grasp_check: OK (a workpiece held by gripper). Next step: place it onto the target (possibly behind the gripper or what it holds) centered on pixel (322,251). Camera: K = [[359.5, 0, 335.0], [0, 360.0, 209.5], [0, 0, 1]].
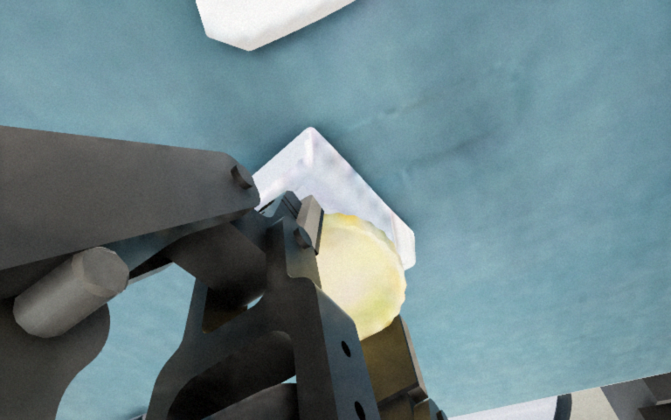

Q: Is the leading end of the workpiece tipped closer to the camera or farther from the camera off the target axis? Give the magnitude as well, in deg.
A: 19° farther
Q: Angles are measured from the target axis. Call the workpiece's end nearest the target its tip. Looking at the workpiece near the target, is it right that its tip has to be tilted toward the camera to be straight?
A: Yes
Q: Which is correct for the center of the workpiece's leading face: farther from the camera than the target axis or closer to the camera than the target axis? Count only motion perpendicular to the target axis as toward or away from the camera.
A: closer
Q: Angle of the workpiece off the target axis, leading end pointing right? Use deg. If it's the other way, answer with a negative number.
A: 6
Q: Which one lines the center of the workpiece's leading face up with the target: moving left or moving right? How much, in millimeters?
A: 5.2 mm left
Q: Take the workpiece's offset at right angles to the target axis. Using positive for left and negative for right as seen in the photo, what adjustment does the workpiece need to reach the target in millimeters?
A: +5.2 mm
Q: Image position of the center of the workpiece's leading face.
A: [336, 272]
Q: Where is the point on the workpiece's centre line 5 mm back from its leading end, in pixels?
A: [335, 280]
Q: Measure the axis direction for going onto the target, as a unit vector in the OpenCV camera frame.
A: [-0.03, -0.65, 0.76]
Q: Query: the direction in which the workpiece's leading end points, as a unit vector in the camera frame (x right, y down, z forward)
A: [0.08, -0.36, 0.93]
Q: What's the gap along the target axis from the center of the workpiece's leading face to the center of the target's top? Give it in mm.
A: 18.4 mm
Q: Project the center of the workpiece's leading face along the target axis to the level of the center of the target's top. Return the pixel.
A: [335, 237]
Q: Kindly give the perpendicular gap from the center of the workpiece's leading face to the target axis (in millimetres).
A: 9.5
